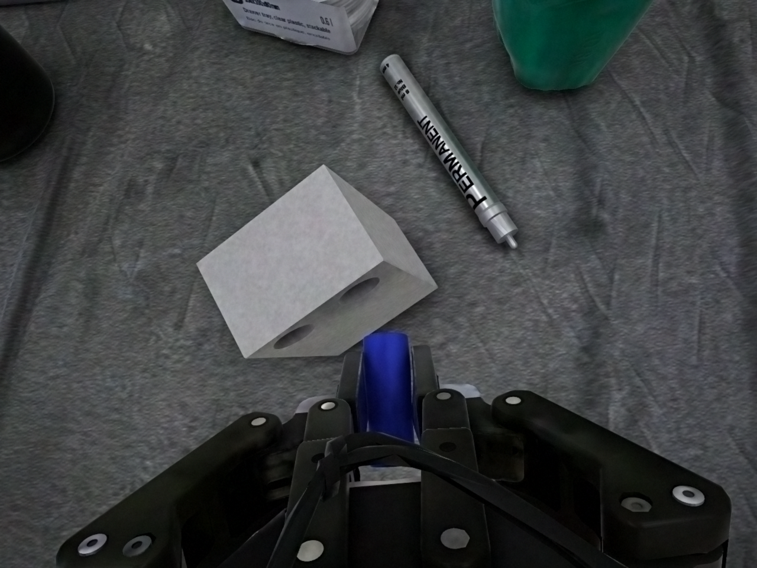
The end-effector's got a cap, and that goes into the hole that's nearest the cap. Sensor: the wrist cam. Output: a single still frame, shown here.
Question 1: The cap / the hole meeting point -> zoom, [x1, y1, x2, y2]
[250, 210, 560, 520]
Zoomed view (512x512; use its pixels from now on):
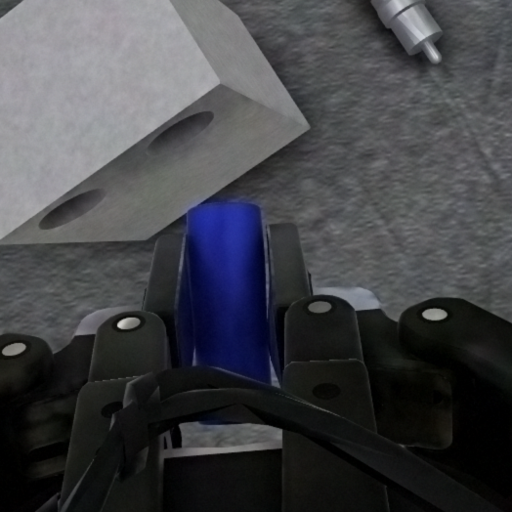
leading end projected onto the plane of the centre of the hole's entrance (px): [178, 134]
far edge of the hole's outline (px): [185, 142]
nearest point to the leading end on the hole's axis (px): [224, 207]
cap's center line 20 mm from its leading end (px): [228, 299]
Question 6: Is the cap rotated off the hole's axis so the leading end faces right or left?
right
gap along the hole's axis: 20.0 mm
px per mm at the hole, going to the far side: 1.2
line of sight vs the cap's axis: 80 degrees
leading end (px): [223, 208]
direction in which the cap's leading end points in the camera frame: [-0.06, -0.96, 0.27]
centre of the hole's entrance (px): [180, 133]
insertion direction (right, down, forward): [-0.51, -0.82, 0.27]
